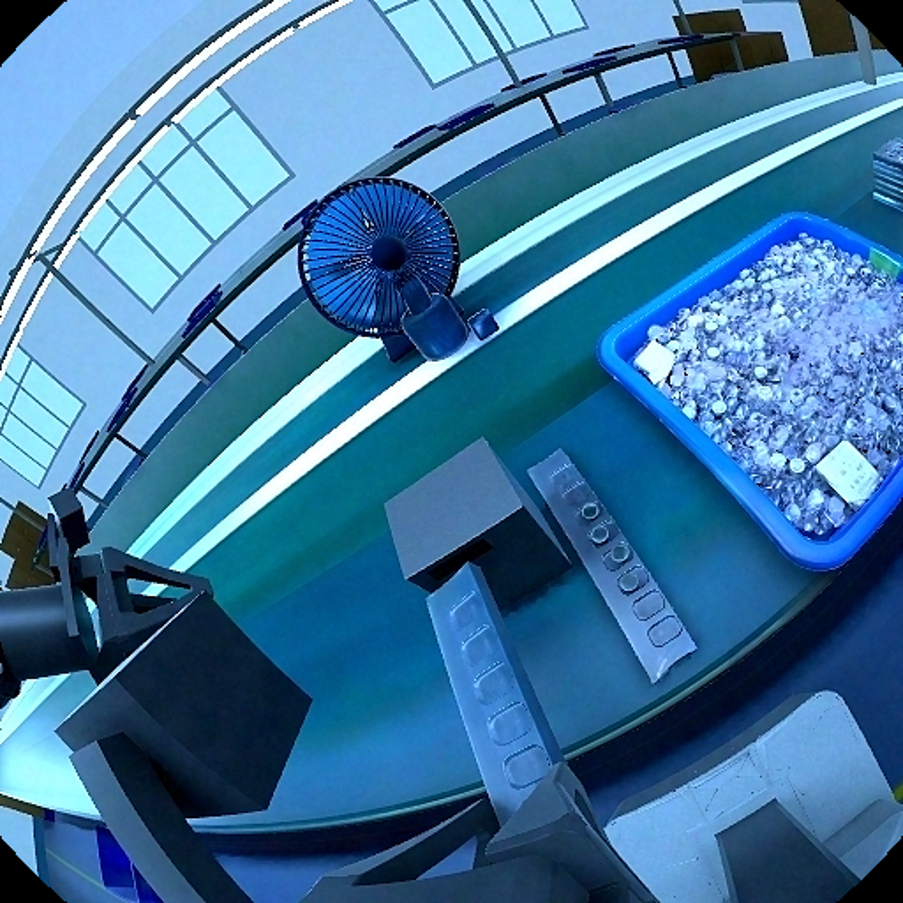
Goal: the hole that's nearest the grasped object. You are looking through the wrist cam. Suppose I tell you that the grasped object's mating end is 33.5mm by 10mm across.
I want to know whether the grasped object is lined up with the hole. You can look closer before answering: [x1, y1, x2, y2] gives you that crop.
[310, 480, 620, 790]
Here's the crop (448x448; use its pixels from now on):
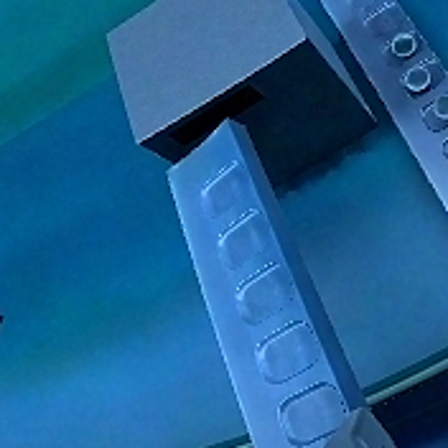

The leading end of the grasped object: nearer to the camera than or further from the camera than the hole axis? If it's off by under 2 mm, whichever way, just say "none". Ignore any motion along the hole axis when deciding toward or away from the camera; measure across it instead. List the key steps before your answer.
Leading end at (204, 148), hole at (215, 116)
Gap along the axis ≈ 11.1 mm
Pushed straight in, it lands at (195, 124)
Its miss has a component of 0.4 px further from the camera
Scale that way ≈ 1.37 px/mm
Offset = 0.4 / 1.37 = 0.3 mm
So: none

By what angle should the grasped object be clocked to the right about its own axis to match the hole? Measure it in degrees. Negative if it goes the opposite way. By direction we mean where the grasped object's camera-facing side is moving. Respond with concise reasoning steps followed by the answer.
Across its leading end, its midline runs from (175, 174) to (236, 120)
Matched to the hole, that would run from (168, 171) to (242, 124)
So it's rolled about 13° to the left
So: 13

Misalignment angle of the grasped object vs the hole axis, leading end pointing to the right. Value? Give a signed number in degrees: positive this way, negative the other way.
1

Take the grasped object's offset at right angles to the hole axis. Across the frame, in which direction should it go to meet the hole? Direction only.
right

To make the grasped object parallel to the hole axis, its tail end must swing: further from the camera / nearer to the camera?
Further

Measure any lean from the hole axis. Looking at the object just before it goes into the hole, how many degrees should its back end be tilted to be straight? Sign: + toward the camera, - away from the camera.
-8°

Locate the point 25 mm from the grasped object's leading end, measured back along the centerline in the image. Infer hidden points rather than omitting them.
(224, 203)

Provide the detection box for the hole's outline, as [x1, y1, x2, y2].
[165, 84, 264, 146]

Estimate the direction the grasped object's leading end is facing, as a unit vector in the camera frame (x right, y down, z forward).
[-0.26, -0.53, 0.80]

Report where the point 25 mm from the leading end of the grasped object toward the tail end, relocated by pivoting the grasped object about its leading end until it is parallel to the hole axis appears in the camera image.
(226, 207)

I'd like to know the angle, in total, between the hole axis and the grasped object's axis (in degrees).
8
